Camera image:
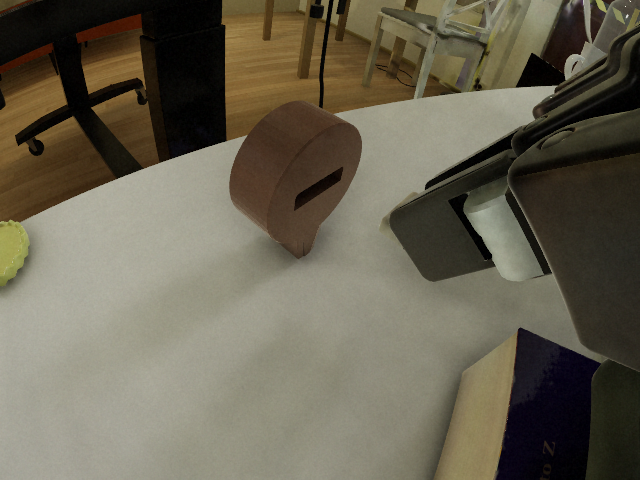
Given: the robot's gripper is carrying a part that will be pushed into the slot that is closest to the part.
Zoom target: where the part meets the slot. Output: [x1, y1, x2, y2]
[250, 90, 450, 290]
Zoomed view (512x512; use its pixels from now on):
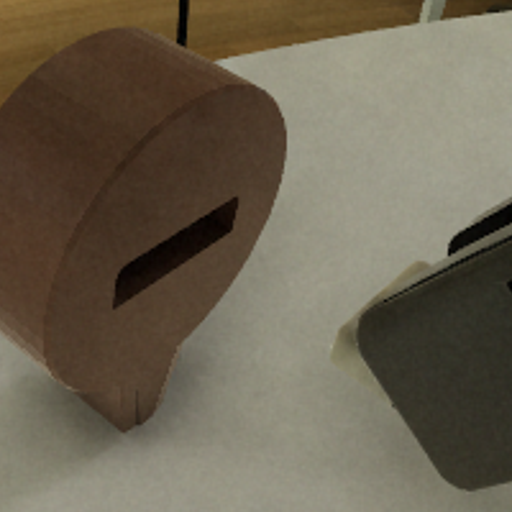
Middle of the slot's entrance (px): (179, 248)
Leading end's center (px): (373, 302)
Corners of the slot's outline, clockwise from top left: (117, 270), (240, 193), (231, 231), (112, 310)
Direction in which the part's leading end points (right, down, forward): [-0.74, -0.57, 0.36]
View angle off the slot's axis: 65 deg
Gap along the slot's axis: 18.1 mm
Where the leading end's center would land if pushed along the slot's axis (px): (252, 222)

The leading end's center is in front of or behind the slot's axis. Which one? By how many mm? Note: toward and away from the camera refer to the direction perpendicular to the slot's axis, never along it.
13.2 mm behind

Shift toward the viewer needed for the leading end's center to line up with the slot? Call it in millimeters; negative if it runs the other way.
13.2

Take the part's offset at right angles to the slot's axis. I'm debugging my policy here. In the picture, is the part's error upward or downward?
Upward

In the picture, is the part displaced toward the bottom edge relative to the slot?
No

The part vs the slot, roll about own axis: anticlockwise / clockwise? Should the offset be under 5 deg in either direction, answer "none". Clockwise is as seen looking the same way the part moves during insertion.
none

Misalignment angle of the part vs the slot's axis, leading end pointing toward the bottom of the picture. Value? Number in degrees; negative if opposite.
0
